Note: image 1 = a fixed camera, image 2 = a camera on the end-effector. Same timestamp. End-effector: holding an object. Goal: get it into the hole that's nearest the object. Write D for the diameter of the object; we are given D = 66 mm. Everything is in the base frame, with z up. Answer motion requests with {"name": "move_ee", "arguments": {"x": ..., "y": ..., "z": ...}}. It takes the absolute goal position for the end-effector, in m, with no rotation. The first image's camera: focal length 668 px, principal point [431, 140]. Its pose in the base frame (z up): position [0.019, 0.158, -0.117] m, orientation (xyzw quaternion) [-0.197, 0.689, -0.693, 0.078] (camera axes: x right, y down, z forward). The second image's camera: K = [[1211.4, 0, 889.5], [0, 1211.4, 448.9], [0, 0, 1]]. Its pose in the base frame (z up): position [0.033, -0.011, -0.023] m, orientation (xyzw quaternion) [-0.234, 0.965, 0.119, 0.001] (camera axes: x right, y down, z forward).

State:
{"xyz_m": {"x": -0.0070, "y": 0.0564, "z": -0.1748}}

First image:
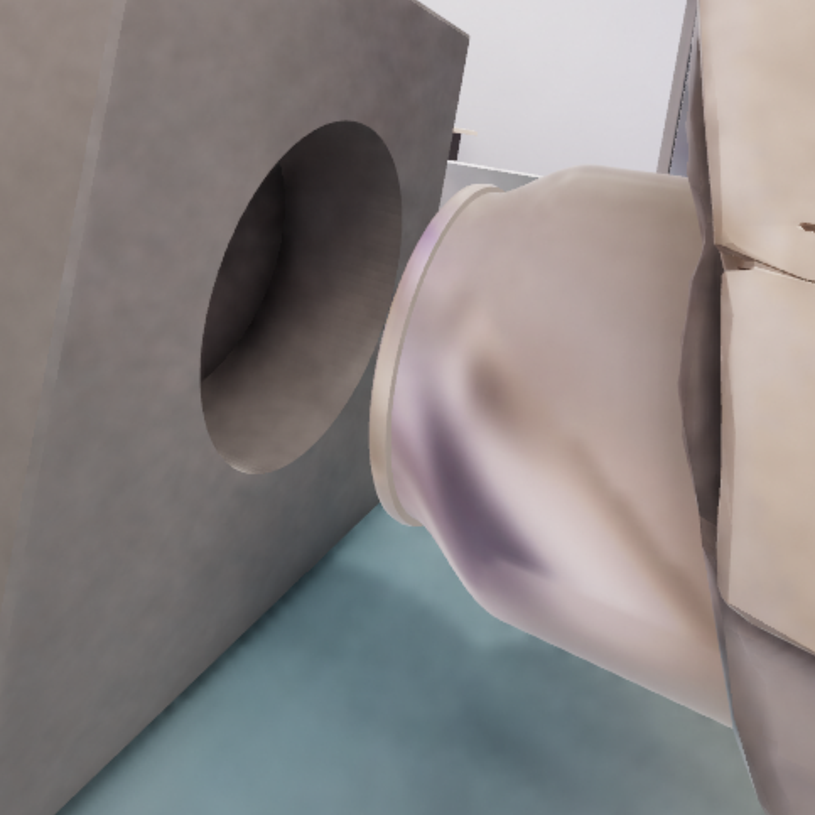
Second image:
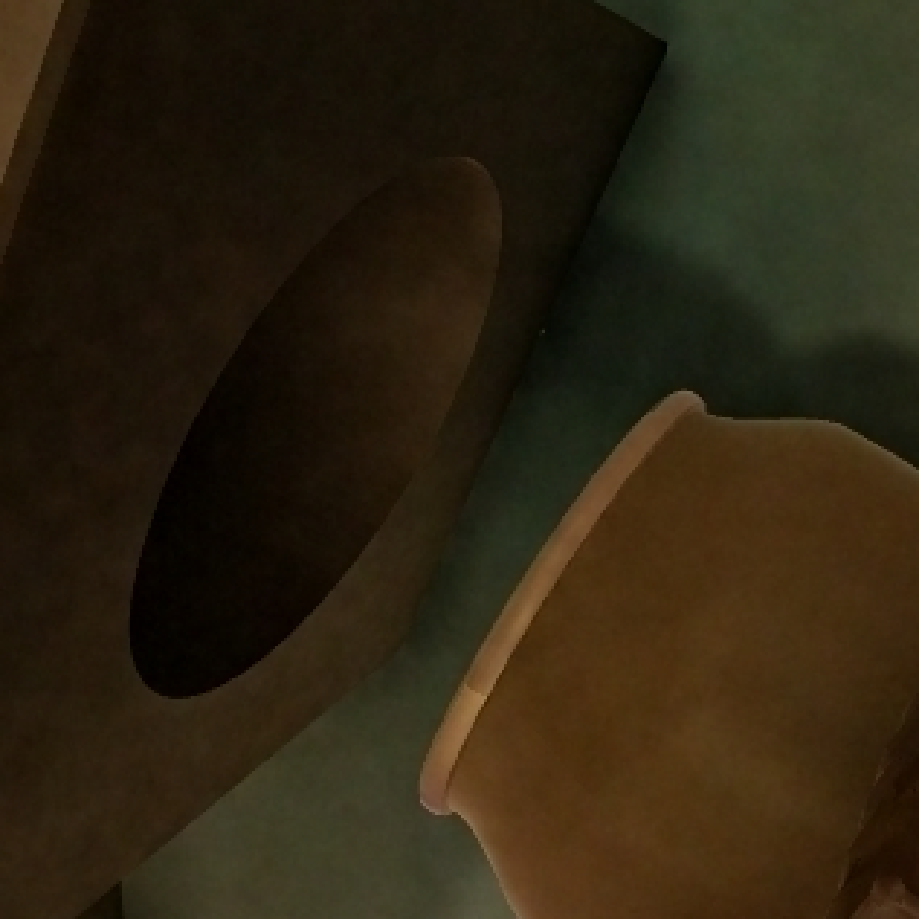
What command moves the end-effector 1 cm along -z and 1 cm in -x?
{"name": "move_ee", "arguments": {"x": -0.0170, "y": 0.0564, "z": -0.1848}}

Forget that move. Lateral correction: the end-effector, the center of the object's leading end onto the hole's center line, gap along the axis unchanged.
{"name": "move_ee", "arguments": {"x": -0.0070, "y": 0.0500, "z": -0.1745}}
